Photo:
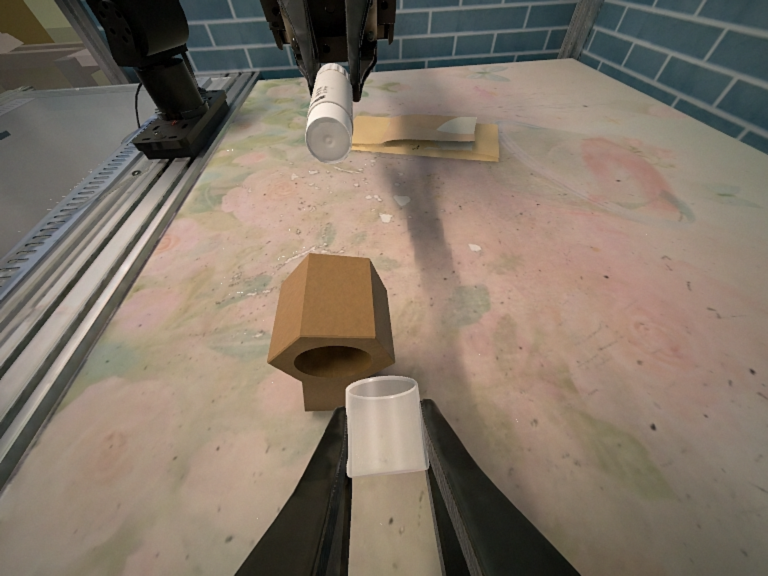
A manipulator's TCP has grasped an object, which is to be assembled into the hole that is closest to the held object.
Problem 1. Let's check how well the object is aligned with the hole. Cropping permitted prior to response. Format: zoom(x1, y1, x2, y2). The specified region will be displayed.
zoom(260, 260, 540, 540)
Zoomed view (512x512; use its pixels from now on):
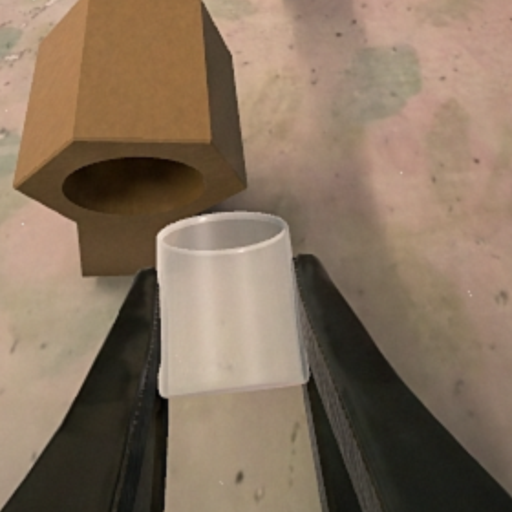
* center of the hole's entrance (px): [136, 189]
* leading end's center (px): [222, 233]
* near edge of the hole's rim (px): [130, 157]
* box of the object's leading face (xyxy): [157, 211, 287, 251]
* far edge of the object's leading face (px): [218, 250]
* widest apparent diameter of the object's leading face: 131 px
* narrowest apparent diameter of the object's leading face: 38 px
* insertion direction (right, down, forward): [-0.09, -0.78, 0.61]
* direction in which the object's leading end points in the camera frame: [-0.08, -0.81, 0.59]
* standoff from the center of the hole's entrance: 13.2 mm
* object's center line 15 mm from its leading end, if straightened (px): [229, 319]
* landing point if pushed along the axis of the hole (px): [217, 170]

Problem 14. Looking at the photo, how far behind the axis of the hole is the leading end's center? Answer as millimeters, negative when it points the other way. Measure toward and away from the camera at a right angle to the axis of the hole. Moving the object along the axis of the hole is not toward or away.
-7.4

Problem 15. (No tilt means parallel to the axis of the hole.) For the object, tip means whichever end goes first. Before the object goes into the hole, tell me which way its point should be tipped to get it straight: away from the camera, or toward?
Away

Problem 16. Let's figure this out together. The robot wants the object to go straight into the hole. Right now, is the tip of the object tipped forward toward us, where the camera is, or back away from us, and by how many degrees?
Forward toward us, 2 degrees.
